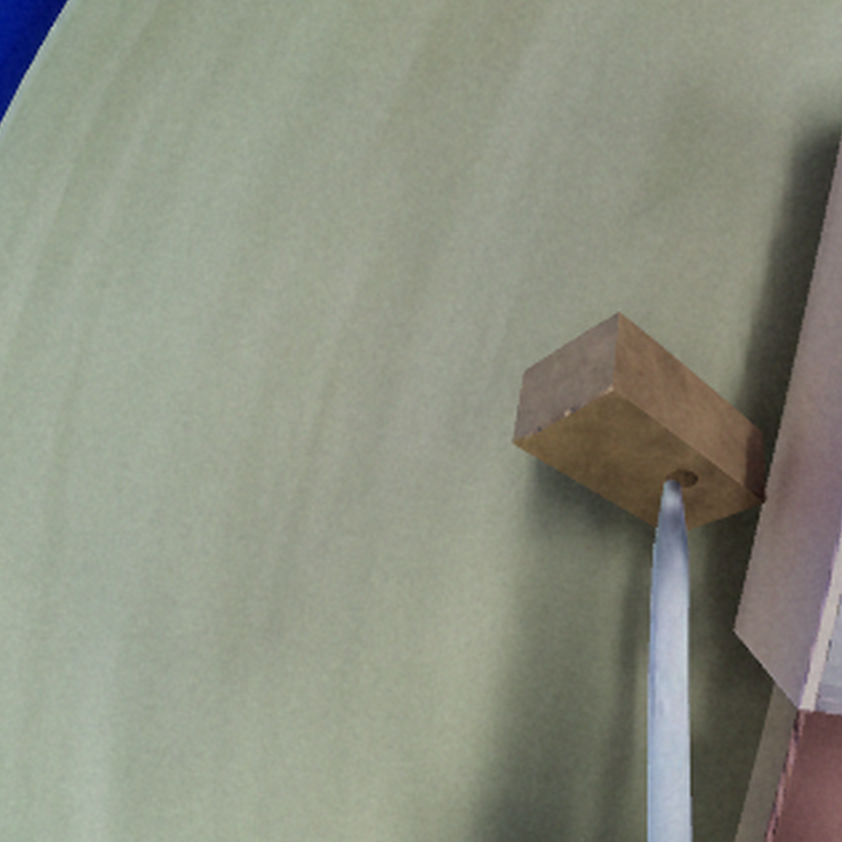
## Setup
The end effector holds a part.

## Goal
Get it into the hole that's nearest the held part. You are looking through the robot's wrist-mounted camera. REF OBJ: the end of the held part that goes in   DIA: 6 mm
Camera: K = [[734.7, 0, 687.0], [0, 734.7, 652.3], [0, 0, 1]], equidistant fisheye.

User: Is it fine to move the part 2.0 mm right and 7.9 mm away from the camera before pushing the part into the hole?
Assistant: Not yet. Tilt the part's tail end 6 degrees away from the camera, pivoting on its leading end. Then make that move, and push it straight in.
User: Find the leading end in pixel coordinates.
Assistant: (672, 485)
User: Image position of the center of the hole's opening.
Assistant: (682, 479)
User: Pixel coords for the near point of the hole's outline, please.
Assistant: (682, 469)
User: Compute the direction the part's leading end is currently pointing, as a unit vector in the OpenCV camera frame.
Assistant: [0.00, -0.91, 0.42]
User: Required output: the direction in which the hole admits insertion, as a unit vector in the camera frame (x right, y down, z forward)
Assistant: [0.01, -0.94, 0.33]
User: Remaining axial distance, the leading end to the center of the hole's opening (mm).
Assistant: 6.6 mm
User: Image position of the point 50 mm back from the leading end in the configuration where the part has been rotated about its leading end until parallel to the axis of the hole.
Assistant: (667, 738)
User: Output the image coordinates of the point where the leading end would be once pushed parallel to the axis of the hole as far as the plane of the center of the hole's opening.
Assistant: (672, 457)
